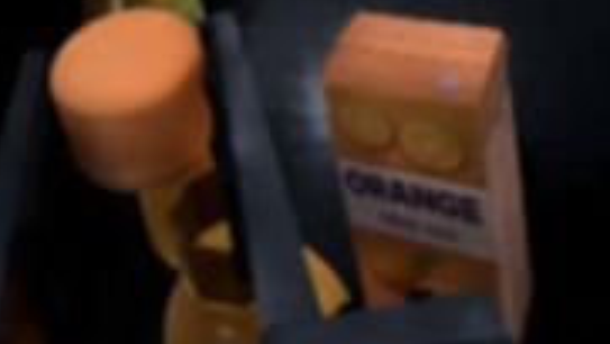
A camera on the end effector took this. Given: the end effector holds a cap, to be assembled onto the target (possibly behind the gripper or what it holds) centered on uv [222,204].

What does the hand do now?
Tilt the cap's top 3° away from the camera, pivoting on its leading end. Shift the cap 10.5 mm right. Then push it straight on.
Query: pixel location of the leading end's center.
[147, 128]
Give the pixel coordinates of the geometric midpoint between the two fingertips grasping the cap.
[138, 73]
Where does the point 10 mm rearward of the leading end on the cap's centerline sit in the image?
[134, 91]
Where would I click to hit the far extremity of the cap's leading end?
[134, 78]
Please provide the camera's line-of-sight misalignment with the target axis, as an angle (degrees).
45°
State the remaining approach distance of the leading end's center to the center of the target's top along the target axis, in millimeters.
25.8 mm
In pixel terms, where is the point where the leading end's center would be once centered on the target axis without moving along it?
[196, 110]
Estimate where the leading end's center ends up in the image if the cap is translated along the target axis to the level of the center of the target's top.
[176, 222]
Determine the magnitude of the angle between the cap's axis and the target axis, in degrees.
4°
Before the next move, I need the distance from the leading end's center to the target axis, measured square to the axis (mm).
10.6 mm
